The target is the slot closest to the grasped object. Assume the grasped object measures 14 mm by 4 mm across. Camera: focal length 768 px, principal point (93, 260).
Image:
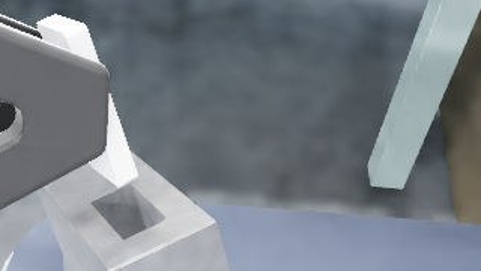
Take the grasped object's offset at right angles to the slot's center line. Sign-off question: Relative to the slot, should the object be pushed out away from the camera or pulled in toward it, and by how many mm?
Out away from the camera, 2 mm
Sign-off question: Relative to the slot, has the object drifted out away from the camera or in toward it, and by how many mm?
In toward the camera, 2 mm
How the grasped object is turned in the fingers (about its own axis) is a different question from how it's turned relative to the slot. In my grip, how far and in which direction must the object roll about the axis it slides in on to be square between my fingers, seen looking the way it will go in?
5° clockwise
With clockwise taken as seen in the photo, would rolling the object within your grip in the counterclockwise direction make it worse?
Yes
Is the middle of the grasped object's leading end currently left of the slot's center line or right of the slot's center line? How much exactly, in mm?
0 mm
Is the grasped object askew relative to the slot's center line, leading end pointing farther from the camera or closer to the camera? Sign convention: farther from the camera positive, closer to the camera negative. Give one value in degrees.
1
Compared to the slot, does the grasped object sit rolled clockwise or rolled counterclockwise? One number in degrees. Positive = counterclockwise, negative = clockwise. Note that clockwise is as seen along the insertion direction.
4
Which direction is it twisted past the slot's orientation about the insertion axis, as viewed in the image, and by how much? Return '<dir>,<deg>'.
counterclockwise,4
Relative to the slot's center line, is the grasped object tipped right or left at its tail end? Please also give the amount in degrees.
Left, 1°
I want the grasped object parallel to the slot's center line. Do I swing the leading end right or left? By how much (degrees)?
Left, 1°
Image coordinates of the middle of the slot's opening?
(127, 210)
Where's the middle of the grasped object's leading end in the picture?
(114, 172)
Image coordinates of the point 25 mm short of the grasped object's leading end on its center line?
(66, 40)
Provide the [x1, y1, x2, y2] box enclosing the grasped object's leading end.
[90, 156, 140, 189]
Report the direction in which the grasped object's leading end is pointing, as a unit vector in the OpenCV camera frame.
[0.33, 0.80, 0.51]
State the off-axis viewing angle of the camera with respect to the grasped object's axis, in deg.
65°
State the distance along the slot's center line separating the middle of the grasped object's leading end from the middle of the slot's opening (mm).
9 mm
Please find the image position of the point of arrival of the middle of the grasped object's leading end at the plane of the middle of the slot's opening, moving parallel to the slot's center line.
(129, 214)
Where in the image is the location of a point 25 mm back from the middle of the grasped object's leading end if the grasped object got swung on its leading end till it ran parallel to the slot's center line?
(68, 38)
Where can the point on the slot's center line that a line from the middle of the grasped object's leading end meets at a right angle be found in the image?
(112, 168)
